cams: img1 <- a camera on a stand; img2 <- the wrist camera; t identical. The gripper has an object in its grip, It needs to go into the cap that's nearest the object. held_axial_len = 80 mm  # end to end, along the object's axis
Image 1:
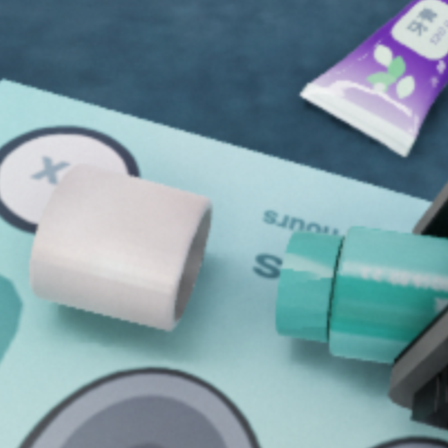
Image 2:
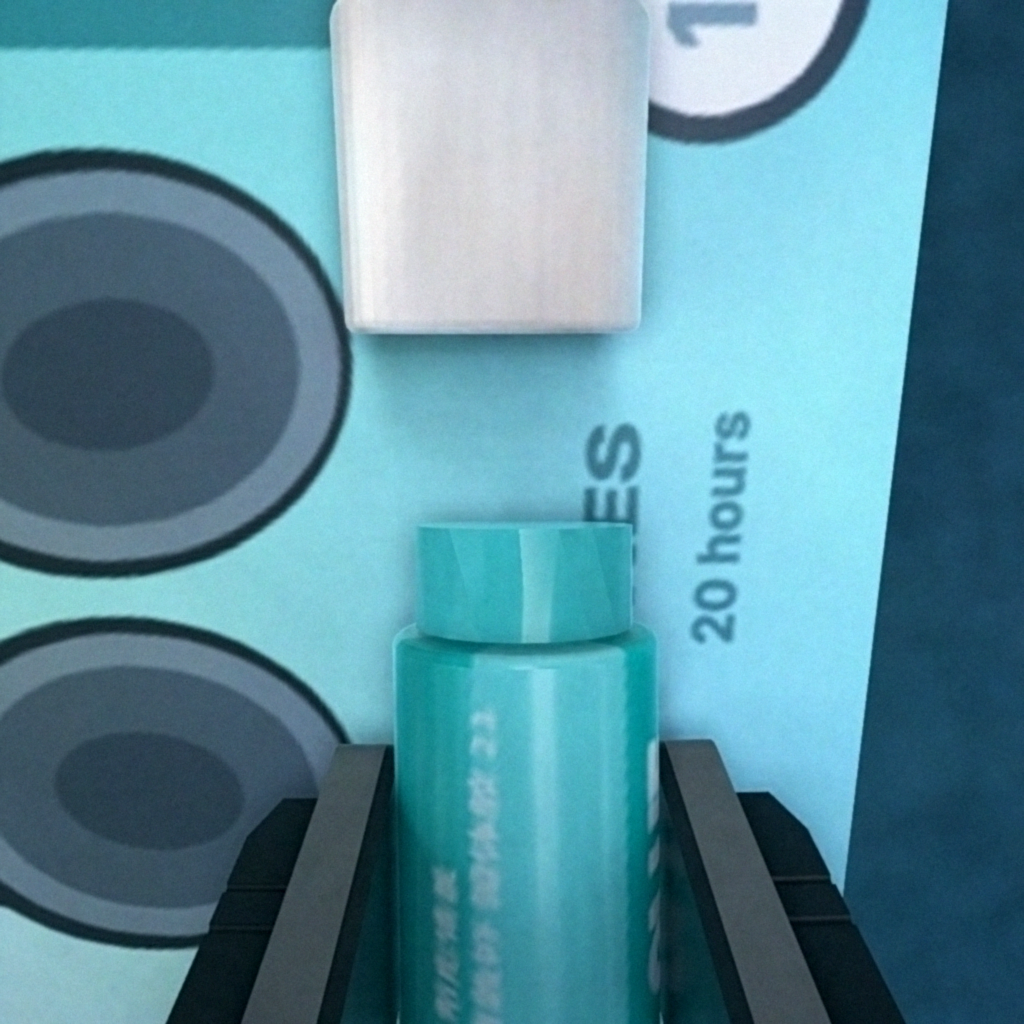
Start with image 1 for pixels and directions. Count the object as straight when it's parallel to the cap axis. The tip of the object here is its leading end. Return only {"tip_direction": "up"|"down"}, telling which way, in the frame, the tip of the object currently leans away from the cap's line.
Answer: {"tip_direction": "down"}
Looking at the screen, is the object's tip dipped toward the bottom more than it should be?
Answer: Yes
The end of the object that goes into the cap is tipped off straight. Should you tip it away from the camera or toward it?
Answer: toward
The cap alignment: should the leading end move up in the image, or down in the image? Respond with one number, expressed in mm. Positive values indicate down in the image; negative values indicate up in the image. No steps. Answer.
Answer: 1.4
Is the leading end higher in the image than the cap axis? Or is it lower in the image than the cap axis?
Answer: Higher
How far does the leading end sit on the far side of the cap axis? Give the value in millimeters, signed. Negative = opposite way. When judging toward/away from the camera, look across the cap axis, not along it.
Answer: 3.0
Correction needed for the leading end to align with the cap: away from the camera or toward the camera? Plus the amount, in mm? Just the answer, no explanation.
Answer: Toward, 3.0 mm
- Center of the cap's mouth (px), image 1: [193, 264]
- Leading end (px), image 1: [288, 282]
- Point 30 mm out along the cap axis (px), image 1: [347, 304]
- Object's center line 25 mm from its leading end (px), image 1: [414, 299]
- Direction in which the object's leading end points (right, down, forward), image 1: [-0.99, -0.14, 0.02]
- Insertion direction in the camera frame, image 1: [-0.95, -0.27, -0.14]
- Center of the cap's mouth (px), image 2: [493, 332]
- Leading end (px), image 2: [523, 523]
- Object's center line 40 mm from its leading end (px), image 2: [528, 930]
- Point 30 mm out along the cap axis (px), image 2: [495, 646]
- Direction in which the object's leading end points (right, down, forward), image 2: [-0.01, -1.00, -0.03]
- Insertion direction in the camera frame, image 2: [0.00, -0.97, -0.23]
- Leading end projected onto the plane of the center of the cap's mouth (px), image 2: [523, 332]
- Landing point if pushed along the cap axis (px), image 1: [197, 258]
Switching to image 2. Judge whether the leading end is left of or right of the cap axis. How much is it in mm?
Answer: Right, 2.7 mm
